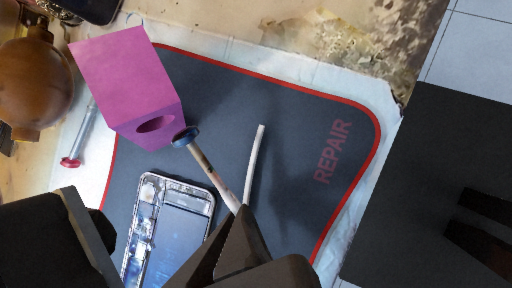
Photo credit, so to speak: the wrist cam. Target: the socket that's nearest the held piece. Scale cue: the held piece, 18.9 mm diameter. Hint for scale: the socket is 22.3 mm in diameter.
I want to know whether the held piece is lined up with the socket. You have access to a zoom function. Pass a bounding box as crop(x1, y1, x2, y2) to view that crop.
crop(80, 90, 250, 260)
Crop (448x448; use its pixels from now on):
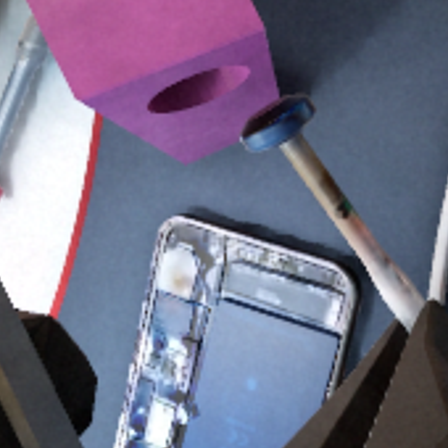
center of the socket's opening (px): (200, 89)
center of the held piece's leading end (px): (267, 108)
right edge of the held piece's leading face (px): (298, 88)
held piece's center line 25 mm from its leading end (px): (325, 189)
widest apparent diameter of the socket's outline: 109 px
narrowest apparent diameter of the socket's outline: 30 px
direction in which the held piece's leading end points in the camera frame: [-0.47, -0.82, -0.33]
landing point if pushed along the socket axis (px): (254, 80)
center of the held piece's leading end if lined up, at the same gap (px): (215, 119)

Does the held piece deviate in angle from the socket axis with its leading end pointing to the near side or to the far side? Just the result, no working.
near side

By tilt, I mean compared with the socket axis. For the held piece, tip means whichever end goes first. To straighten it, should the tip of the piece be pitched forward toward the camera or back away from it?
The tip should be pitched back away from the camera.

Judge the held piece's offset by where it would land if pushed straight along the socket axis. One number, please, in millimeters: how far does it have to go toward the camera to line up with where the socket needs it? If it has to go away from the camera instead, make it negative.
+9 mm

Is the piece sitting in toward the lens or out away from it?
out

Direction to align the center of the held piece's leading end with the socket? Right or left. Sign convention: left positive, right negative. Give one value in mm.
11

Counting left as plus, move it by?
11 mm
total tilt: 21 deg
